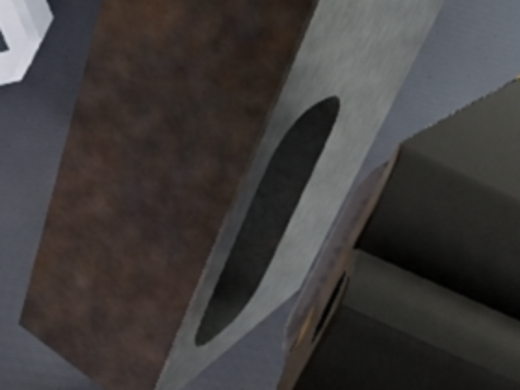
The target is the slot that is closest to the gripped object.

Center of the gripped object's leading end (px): (327, 249)
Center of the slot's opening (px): (264, 229)
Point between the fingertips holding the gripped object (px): (448, 323)
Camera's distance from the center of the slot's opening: 15.5 cm
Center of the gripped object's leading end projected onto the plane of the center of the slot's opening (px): (273, 211)

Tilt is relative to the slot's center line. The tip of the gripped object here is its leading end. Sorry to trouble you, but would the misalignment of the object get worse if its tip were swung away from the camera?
Yes

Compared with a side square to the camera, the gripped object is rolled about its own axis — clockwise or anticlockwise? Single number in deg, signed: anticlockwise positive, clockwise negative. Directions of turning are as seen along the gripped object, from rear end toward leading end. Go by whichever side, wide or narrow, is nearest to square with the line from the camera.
36

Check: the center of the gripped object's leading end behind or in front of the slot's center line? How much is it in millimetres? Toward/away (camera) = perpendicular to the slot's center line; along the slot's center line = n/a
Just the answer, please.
1.9 mm in front

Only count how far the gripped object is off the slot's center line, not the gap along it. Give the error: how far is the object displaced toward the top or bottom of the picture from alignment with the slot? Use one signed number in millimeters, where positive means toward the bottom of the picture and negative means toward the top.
-3.4 mm

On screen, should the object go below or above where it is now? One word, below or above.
below
